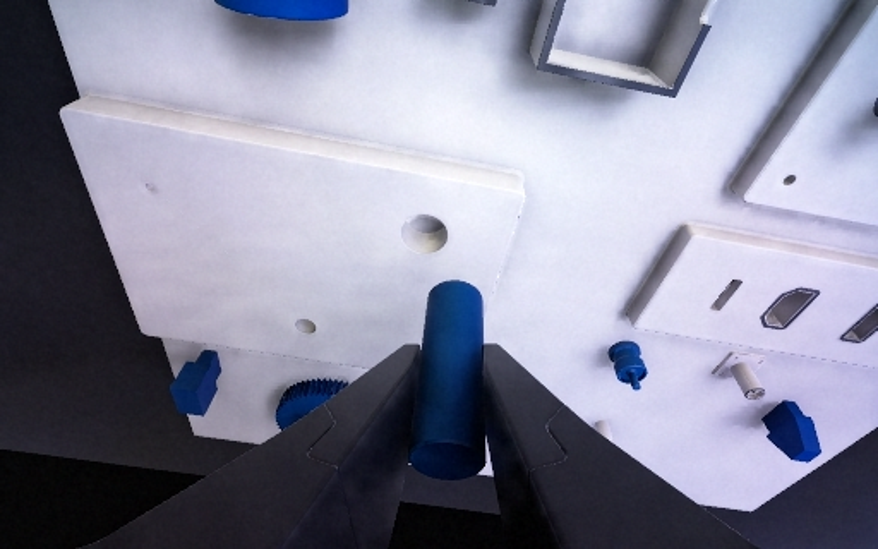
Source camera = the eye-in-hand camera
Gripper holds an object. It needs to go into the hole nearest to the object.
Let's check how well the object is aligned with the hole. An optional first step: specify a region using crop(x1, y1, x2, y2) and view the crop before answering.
crop(280, 110, 690, 520)
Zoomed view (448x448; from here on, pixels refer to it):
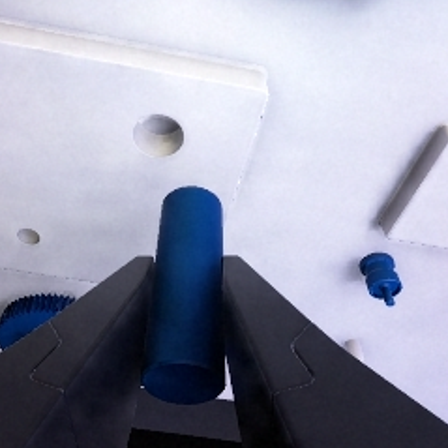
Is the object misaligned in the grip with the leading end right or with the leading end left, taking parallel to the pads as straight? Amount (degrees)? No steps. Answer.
right, 1 deg
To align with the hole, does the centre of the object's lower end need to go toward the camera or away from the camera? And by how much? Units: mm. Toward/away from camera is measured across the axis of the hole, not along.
away, 3.4 mm
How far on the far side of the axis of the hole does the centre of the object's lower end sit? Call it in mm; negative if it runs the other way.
-3.4
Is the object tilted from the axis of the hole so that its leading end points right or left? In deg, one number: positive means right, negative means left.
1
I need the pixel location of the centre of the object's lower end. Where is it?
[192, 208]
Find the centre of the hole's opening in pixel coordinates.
[158, 136]
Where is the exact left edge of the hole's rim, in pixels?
[132, 134]
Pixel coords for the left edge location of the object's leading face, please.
[161, 205]
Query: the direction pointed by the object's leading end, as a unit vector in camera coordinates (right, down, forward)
[0.06, -0.63, 0.77]
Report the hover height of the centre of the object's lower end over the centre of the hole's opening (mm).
36.8 mm
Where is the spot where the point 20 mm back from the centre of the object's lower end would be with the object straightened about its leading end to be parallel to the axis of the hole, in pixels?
[190, 265]
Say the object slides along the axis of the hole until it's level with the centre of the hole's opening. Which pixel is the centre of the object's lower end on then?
[194, 131]
